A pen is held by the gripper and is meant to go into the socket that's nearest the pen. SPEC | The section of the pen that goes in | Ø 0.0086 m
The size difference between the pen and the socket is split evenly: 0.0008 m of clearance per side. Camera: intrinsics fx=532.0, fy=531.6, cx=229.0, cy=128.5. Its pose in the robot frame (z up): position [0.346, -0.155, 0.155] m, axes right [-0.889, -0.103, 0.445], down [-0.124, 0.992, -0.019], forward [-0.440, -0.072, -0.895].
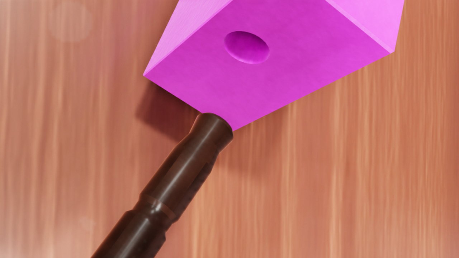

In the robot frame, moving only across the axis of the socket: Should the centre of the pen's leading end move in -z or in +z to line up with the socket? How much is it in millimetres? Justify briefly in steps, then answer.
Move right ≈ 0.0 mm, along [-0.89, 0.25, 0.39]
Move away from the camera ≈ 1.8 mm, along [-0.27, 0.40, -0.88]
z: 0.0 × 0.39 + 1.8 × -0.88 = -1.6 mm
Answer: -z, 1.6 mm
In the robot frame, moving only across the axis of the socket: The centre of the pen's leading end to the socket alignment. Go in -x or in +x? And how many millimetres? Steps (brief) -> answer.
Move right ≈ 0.0 mm, along [-0.89, 0.25, 0.39]
Move away from the camera ≈ 1.8 mm, along [-0.27, 0.40, -0.88]
x: 0.0 × -0.89 + 1.8 × -0.27 = -0.5 mm
Answer: -x, 0.5 mm
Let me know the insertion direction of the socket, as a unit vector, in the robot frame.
[-0.38, -0.88, -0.29]
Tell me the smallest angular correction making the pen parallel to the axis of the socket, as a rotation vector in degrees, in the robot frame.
[4, -6, 11]
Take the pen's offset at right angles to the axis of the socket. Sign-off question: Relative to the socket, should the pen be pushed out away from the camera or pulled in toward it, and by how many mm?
Out away from the camera, 1.8 mm
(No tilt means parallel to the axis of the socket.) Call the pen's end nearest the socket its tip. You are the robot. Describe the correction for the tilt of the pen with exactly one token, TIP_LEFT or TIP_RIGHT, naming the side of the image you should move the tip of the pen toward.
TIP_LEFT
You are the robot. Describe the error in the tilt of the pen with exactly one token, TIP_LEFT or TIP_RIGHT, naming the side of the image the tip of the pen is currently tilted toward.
TIP_RIGHT
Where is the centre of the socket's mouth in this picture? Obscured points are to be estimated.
[246, 48]
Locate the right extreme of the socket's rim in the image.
[269, 56]
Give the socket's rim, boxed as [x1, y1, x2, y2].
[223, 31, 269, 63]
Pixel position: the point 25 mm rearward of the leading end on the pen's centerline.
[141, 231]
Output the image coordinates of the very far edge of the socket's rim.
[241, 61]
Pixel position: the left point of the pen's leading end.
[199, 113]
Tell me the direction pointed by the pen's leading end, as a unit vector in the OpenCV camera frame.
[0.50, -0.73, 0.46]
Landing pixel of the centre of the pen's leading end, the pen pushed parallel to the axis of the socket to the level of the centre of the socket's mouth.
[248, 43]
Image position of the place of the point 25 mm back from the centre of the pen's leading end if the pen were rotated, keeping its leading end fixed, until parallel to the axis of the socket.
[171, 246]
